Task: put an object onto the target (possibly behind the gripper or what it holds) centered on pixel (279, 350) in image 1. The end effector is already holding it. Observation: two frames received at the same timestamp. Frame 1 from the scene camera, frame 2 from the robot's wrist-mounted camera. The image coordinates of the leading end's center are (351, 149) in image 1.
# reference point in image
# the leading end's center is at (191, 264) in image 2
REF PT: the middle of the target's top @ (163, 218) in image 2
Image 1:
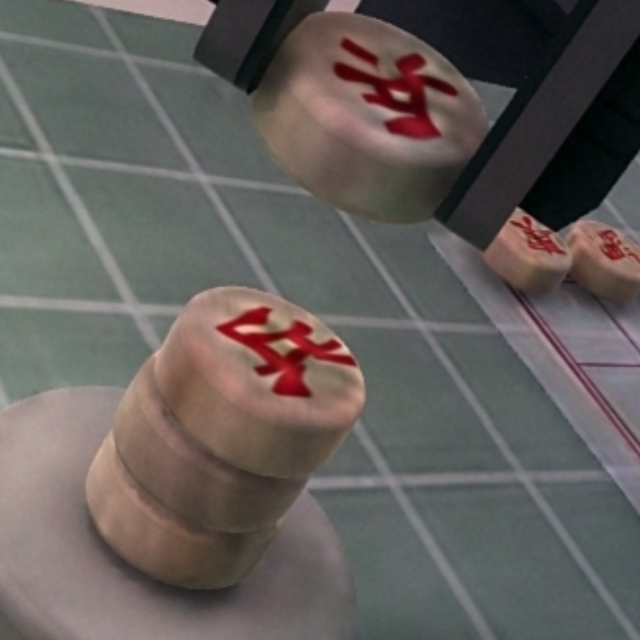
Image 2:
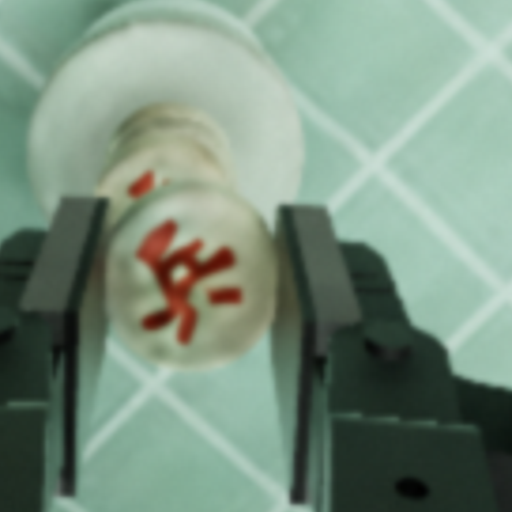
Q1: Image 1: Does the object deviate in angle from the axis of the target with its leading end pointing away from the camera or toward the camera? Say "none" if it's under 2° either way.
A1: away
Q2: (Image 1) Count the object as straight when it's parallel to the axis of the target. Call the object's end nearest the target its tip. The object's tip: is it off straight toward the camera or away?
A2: Away, by 8°.
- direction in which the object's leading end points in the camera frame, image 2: [-0.03, -0.05, 1.00]
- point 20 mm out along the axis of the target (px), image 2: (160, 267)
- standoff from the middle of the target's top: 30.0 mm
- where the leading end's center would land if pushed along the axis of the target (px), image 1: (233, 347)
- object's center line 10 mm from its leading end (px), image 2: (191, 284)
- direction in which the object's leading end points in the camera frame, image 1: [-0.46, 0.68, 0.57]
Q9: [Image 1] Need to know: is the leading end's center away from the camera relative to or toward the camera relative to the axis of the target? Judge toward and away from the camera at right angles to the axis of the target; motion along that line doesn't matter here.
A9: toward
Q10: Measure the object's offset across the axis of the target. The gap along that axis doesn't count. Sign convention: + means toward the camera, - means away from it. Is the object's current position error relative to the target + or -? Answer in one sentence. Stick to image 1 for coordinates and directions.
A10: The error is +.
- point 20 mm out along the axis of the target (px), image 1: (356, 224)
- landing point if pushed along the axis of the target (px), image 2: (191, 191)
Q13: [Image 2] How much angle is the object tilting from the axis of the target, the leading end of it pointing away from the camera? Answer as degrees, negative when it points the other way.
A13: 8
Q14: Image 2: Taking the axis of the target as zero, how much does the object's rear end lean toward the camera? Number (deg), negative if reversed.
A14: 8
